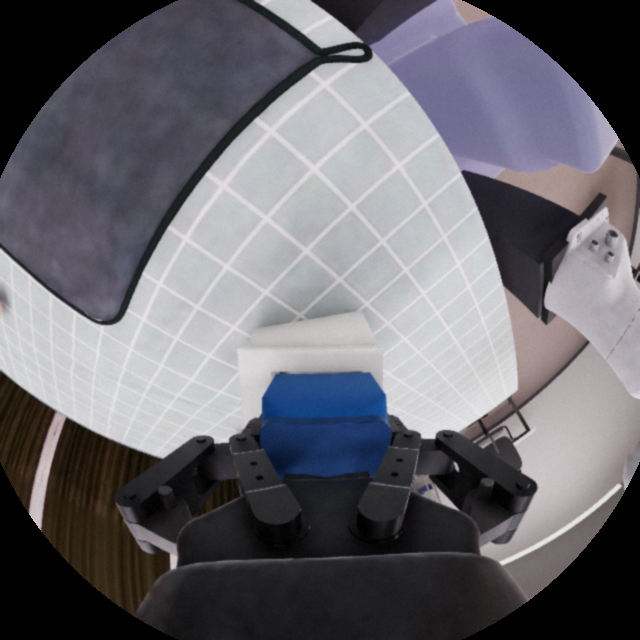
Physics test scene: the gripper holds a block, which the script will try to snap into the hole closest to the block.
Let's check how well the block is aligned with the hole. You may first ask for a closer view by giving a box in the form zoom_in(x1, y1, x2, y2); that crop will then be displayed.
zoom_in(260, 300, 430, 470)
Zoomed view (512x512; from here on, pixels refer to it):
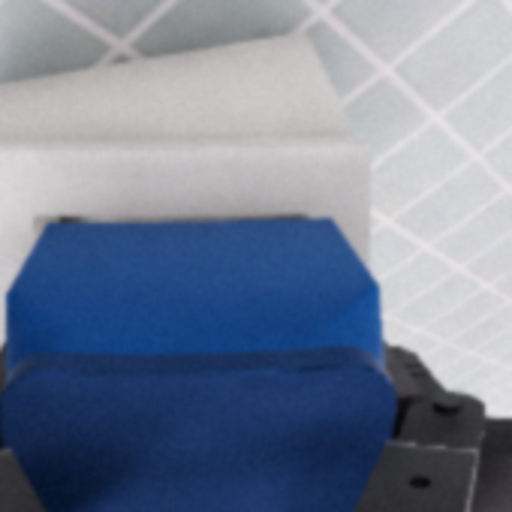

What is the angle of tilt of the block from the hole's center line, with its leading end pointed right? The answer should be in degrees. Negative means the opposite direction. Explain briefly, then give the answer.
Leading end at (191, 351)
50 mm back along its center line: (197, 487)
If it were straight, that would be at (168, 466)
The difference has a component of 34.0 px right
At about 6.23 px/mm, that's 34.0 / 6.23 = 5.5 mm
Its tail end leans asin(5.5 / 50) = 6° that way, so its leading end points left
Answer: -6

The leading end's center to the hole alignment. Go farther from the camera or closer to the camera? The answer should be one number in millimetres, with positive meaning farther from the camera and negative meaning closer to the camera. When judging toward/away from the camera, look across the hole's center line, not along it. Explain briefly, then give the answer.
Leading end at (191, 351), hole at (172, 347)
Gap along the axis ≈ 9.6 mm
Pushed straight in, it lands at (194, 336)
Its miss has a component of 15.7 px closer to the camera
Scale that way ≈ 3.83 px/mm
Offset = 15.7 / 3.83 = 4.1 mm
Answer: 4.1

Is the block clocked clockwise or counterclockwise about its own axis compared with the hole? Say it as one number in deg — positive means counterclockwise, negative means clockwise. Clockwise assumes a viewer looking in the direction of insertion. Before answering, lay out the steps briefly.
Across its leading end, its midline runs from (53, 350) to (328, 345)
Matched to the hole, that would run from (53, 351) to (328, 344)
So it's rolled about 1° clockwise
Answer: -1

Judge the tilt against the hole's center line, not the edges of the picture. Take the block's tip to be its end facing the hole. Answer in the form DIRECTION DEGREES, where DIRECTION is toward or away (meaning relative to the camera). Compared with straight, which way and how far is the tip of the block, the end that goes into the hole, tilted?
toward 4

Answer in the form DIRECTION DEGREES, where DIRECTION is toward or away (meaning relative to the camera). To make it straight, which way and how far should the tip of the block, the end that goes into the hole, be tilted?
away 4

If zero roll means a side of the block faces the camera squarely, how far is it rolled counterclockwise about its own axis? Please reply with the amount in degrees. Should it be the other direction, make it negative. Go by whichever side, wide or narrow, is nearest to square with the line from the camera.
-1

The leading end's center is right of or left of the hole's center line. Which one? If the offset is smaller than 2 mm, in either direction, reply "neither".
Right

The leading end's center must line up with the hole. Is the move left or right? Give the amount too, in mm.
Left, 4.6 mm

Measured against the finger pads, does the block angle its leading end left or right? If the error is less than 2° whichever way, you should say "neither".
neither
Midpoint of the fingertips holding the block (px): (193, 379)
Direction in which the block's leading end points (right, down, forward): [0.00, -0.08, 1.00]
